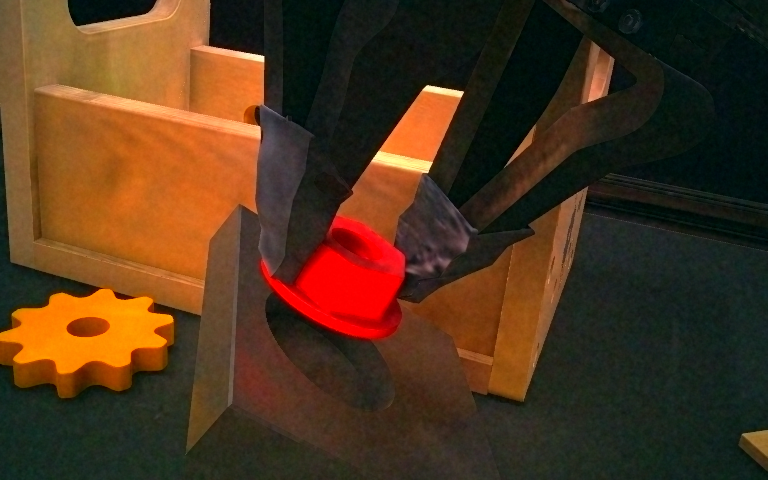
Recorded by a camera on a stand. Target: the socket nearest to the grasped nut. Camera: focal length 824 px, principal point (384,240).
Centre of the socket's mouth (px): (332,347)
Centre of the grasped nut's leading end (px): (330,292)
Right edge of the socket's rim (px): (392,401)
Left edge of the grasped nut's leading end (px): (266,253)
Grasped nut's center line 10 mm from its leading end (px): (350,256)
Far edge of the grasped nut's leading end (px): (350,271)
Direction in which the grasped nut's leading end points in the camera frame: [-0.46, 0.82, 0.32]
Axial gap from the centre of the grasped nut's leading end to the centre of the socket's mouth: 10 mm
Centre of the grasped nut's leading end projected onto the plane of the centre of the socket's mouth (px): (302,324)
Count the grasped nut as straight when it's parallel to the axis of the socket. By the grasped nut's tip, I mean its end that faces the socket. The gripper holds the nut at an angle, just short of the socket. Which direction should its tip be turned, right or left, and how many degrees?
Left, 11 degrees
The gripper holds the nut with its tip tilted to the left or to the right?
The tip is tilted to the right.
